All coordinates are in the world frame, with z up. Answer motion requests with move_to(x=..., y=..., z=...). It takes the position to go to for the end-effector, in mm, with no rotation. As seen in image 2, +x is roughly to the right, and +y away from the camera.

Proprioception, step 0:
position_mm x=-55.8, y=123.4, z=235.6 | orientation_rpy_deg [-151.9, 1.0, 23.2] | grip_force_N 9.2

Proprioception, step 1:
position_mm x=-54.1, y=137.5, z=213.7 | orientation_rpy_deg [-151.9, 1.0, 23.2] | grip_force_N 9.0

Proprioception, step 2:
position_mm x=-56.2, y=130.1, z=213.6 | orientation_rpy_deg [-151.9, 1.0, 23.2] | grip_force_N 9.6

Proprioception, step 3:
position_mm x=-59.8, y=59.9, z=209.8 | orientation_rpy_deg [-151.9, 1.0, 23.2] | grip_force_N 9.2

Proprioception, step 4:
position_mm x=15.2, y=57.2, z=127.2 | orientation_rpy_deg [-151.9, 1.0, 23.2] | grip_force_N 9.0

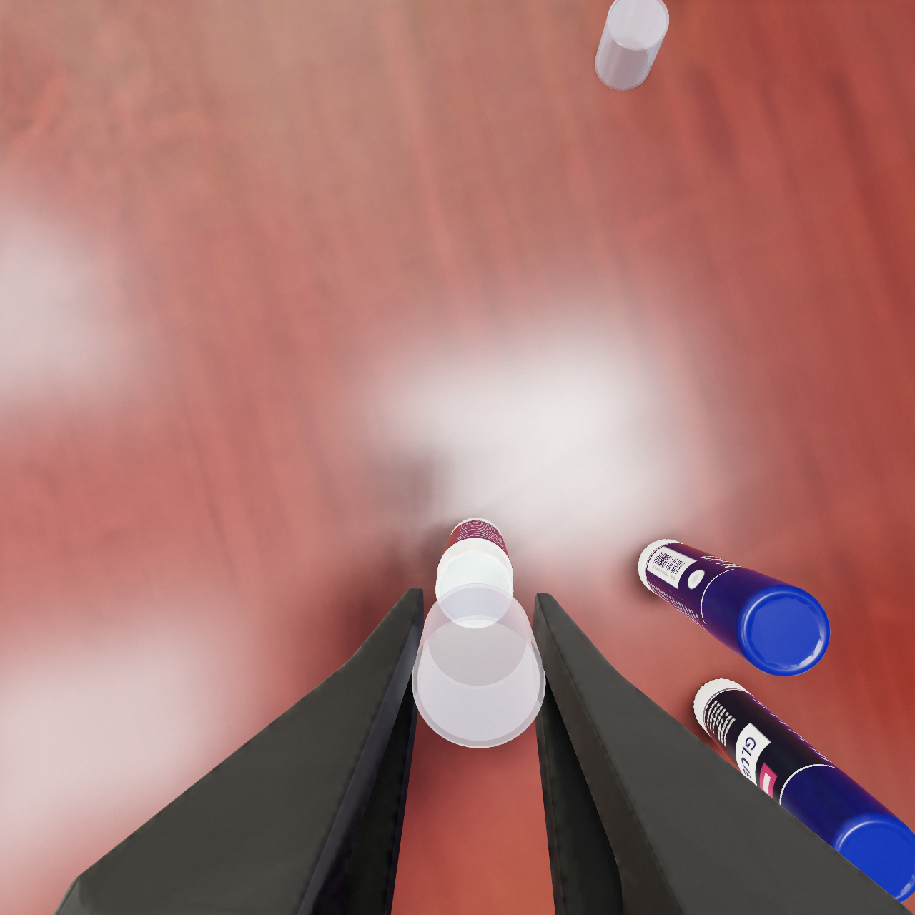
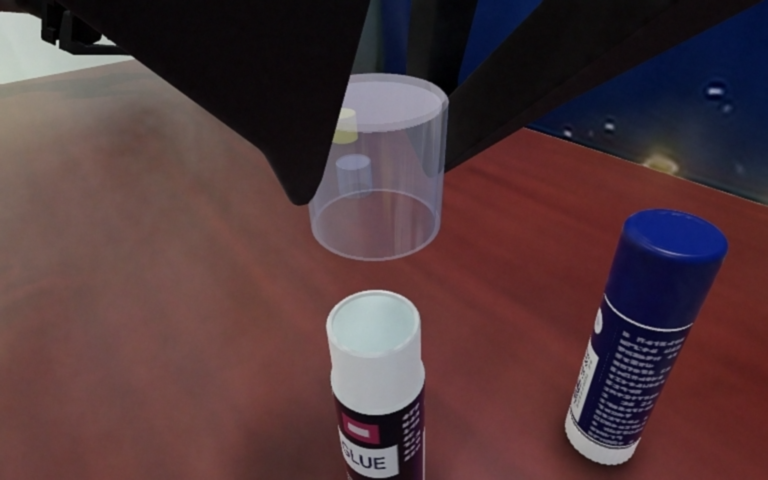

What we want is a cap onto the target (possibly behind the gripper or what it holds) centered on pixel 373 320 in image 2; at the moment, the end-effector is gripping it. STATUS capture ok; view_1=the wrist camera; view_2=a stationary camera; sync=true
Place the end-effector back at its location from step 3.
move_to(x=-59.8, y=59.9, z=209.8)
